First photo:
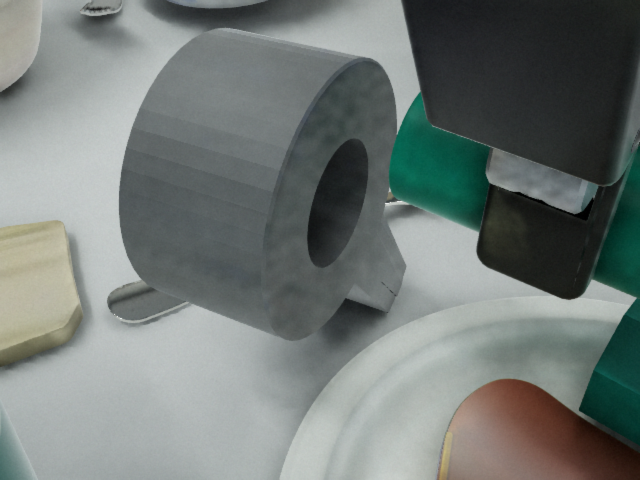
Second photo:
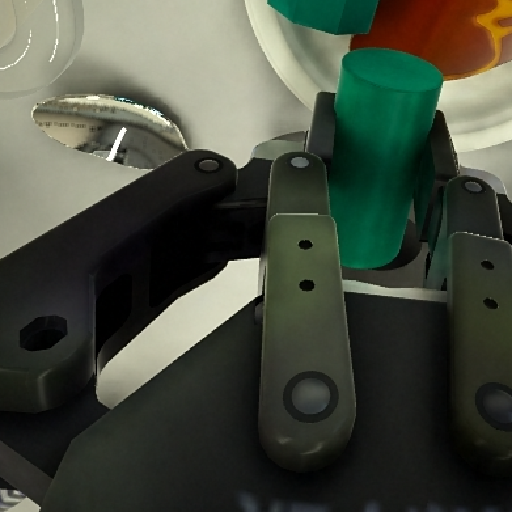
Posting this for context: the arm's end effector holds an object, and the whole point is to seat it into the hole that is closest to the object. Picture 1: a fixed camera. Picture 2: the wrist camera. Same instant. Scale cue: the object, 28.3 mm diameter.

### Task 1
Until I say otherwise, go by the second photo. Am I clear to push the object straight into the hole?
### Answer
Not yet. Tilt the object's rear end 6.0° left and 3.1° closer to the camera, pivoting on its leading end. Shift the object 7.3 mm right and 18.1 mm farther from the camera. Then guide it straight in.
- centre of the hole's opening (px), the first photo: [339, 204]
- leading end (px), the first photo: [420, 138]
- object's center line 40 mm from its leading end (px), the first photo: [597, 204]
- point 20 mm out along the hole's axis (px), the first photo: [418, 227]
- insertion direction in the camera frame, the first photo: [-0.88, -0.28, 0.38]
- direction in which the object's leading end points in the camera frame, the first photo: [-0.83, -0.38, 0.41]
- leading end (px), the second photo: [356, 237]
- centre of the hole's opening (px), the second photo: [378, 237]
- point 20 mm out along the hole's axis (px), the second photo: [383, 193]
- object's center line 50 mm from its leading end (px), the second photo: [386, 98]
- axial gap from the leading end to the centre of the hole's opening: 16.0 mm
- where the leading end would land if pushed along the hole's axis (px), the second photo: [354, 273]
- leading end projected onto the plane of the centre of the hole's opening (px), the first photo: [355, 122]
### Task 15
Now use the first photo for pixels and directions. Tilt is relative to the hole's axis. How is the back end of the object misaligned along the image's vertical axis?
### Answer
Tilted down
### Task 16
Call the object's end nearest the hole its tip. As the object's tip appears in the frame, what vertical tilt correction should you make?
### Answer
Tip tilted down
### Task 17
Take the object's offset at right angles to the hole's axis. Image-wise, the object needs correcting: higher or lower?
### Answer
Lower
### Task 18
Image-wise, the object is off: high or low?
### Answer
High
